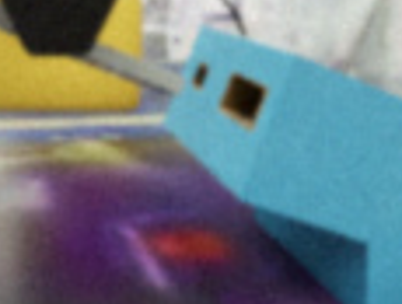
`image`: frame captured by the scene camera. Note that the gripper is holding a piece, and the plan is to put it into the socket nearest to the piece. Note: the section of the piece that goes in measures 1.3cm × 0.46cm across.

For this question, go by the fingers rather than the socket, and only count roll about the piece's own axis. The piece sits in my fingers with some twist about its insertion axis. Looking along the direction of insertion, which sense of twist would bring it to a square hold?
Clockwise
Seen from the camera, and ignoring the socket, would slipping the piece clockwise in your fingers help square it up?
Yes
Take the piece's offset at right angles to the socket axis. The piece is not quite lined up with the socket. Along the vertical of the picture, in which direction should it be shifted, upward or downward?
Upward
